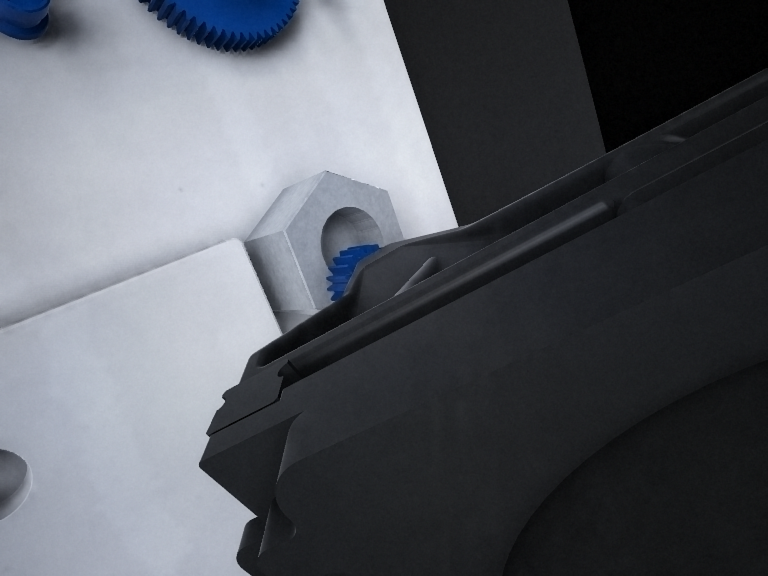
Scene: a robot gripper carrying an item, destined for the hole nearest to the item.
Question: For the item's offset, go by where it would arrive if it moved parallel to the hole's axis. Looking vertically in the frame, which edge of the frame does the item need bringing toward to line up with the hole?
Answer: The top edge

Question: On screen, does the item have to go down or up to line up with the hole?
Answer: Up

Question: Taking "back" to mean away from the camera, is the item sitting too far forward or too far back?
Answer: too far forward

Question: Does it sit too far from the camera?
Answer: No.

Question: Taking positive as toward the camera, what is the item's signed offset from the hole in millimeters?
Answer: +3.1 mm
